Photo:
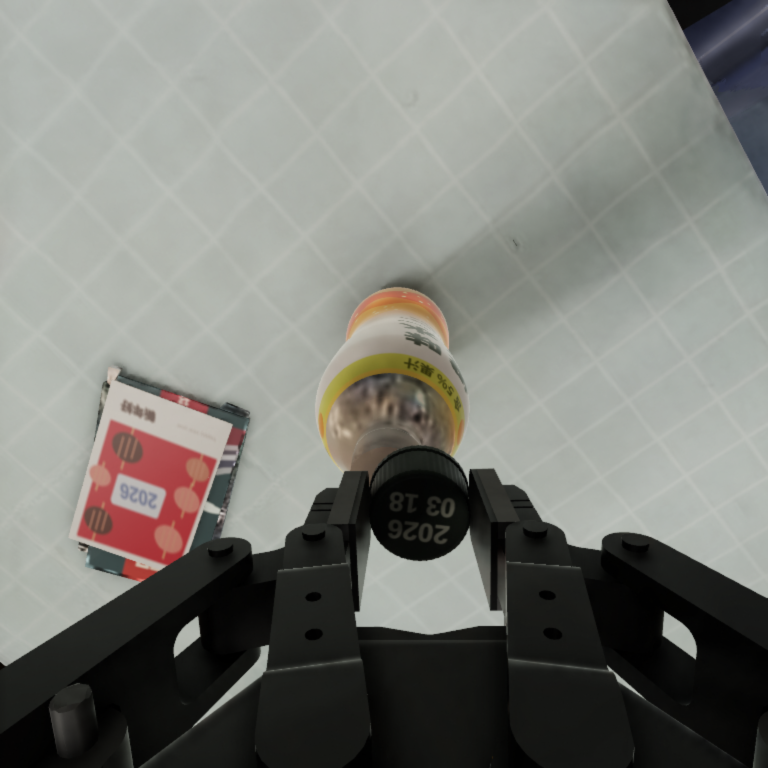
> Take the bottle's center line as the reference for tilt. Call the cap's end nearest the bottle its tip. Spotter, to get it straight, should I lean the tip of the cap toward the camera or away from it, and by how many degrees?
Toward the camera, 3.4°

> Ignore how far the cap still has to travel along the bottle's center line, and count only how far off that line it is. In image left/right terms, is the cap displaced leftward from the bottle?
No

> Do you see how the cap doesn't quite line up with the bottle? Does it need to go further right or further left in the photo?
It needs to go further left.

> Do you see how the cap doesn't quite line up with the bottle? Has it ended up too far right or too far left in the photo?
It's ended up too far right.

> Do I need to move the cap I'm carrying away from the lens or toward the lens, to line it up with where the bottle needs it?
I need to move it away from the lens.

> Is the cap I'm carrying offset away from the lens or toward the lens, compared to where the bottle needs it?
It's offset toward the lens.
